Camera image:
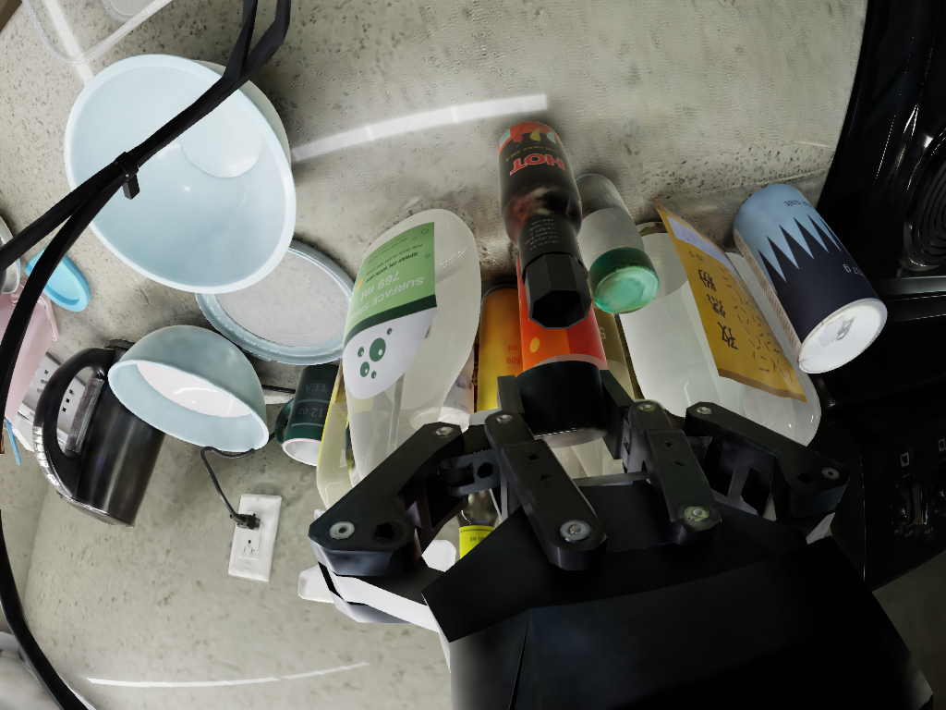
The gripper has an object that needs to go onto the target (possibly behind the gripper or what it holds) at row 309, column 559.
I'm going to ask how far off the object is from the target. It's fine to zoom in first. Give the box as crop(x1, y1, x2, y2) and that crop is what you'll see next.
crop(460, 210, 730, 480)
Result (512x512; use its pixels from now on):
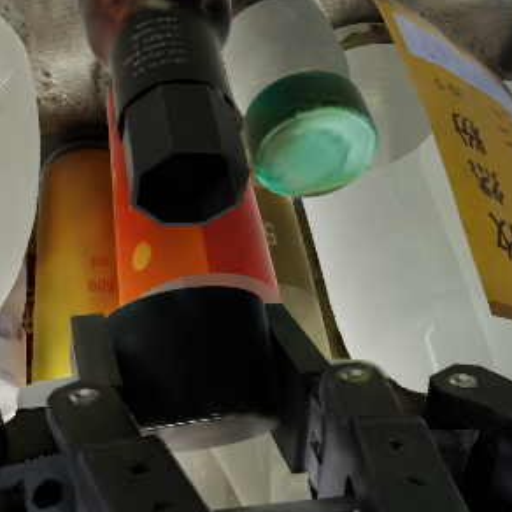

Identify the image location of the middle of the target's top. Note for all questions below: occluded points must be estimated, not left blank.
[189, 189]

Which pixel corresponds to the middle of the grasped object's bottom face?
[183, 316]

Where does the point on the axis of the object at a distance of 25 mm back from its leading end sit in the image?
[198, 435]

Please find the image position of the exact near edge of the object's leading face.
[177, 287]

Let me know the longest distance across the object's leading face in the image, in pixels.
163 px

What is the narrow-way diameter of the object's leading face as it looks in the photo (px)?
54 px

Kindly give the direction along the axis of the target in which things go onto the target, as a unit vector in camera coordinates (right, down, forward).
[0.00, -0.81, 0.58]

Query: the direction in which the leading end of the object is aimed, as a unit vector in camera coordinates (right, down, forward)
[-0.06, -0.92, 0.39]

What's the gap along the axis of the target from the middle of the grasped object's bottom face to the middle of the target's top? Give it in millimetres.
33.6 mm

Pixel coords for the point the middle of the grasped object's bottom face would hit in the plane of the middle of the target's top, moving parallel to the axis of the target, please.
[165, 194]

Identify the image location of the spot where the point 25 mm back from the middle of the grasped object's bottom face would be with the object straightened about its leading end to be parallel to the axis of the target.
[196, 426]

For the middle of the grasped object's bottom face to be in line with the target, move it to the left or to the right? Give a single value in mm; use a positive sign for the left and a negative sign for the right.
-5.7

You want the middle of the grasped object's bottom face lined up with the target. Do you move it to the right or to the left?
right

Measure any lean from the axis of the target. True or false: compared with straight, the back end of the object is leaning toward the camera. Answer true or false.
false
